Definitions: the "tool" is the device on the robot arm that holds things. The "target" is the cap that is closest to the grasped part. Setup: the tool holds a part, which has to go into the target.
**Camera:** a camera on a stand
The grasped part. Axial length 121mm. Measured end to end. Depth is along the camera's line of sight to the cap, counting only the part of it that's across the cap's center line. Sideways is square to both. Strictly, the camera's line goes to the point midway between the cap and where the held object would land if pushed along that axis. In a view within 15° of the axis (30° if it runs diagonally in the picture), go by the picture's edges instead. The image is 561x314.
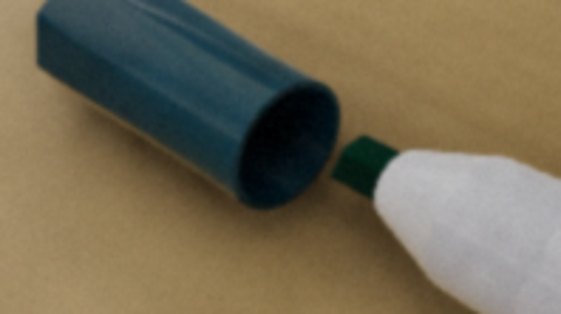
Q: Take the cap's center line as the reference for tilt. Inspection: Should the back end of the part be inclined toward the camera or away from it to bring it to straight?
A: The back end should be inclined 2° away from the camera.
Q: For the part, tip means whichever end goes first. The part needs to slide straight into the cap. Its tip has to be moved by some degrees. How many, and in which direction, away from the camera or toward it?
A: 2 degrees, toward the camera.
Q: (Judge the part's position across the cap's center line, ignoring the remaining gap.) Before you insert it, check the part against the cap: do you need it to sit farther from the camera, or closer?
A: Farther
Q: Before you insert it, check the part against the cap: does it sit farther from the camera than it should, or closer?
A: Closer
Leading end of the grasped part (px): (336, 157)
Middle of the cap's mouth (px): (288, 147)
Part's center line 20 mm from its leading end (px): (524, 258)
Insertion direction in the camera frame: [-0.54, -0.40, 0.74]
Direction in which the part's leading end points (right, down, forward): [-0.53, -0.35, 0.77]
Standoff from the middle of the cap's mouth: 6.2 mm
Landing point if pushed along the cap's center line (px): (289, 128)
